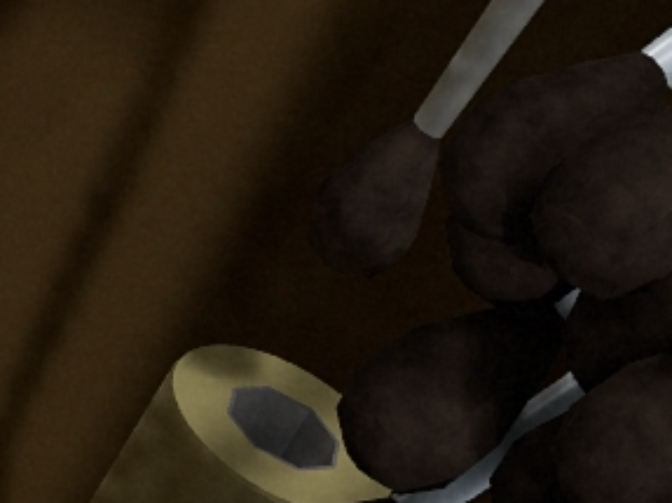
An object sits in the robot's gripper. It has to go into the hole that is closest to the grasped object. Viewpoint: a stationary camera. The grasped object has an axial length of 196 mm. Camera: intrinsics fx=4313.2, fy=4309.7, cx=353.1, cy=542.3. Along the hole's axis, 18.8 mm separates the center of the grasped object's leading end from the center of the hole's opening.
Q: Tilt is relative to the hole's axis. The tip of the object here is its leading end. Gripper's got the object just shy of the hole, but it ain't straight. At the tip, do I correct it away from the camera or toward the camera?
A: Away

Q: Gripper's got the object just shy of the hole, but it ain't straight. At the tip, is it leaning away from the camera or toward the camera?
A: Toward

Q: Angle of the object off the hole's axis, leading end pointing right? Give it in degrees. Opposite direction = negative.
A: -3

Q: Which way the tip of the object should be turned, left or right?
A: It should be turned to the right.

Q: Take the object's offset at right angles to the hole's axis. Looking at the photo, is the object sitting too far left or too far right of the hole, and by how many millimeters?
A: Too far left, 5.3 mm

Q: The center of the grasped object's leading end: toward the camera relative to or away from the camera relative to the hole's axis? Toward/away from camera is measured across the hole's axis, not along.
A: away

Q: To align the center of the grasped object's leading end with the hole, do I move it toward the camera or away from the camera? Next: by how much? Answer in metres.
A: toward, 0.0050 m

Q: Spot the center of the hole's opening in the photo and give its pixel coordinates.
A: (284, 428)

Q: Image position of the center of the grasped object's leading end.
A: (332, 261)

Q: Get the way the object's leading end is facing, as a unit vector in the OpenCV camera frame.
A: [-0.53, 0.71, 0.46]

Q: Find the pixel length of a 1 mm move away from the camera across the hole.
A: 4.4

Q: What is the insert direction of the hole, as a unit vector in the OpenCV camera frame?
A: [-0.47, 0.72, 0.51]

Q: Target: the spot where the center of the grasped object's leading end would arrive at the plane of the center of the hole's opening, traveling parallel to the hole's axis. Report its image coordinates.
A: (255, 384)

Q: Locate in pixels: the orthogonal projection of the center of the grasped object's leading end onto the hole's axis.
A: (362, 304)
